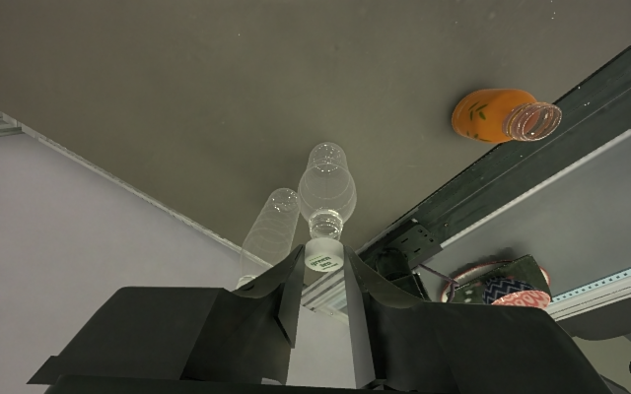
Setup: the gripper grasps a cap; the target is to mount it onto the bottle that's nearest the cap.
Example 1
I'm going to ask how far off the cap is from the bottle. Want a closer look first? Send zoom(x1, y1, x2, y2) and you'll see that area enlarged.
zoom(270, 190, 370, 290)
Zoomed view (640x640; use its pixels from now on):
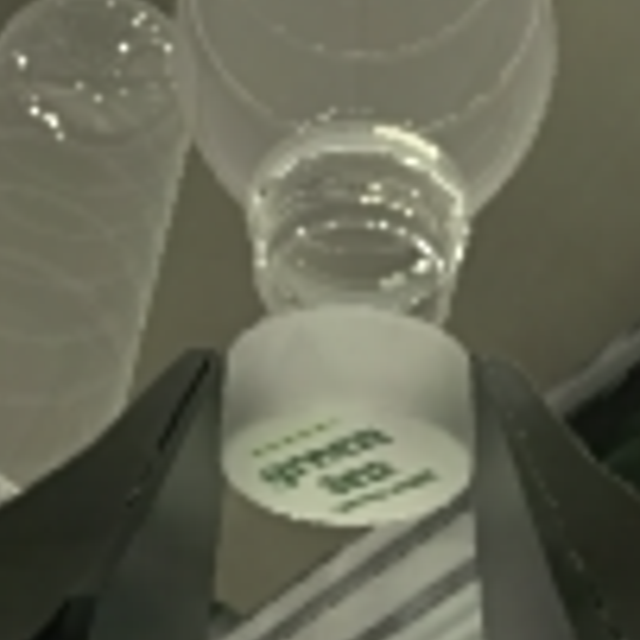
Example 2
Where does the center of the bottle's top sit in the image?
(355, 294)
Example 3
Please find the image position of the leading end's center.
(347, 375)
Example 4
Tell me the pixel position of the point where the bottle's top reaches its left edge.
(260, 290)
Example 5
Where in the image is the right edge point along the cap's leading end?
(472, 378)
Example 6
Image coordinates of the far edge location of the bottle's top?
(353, 365)
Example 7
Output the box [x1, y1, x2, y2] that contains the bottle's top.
[262, 219, 450, 364]
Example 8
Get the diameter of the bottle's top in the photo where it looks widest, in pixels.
188 px
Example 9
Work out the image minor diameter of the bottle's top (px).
144 px
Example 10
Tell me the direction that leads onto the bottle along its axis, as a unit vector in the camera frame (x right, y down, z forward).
[0.06, -0.49, 0.87]
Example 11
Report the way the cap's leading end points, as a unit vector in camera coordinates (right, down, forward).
[0.05, -0.69, 0.72]
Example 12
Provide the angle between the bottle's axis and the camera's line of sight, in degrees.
40.9 degrees
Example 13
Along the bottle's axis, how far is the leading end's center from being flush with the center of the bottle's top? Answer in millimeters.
12.3 mm
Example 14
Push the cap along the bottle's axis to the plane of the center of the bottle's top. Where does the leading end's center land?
(349, 307)
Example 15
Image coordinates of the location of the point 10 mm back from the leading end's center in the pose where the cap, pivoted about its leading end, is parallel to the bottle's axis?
(345, 437)
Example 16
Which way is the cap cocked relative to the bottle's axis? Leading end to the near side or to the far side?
near side
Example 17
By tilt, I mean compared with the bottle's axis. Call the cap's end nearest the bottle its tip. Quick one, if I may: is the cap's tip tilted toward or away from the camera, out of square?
Toward
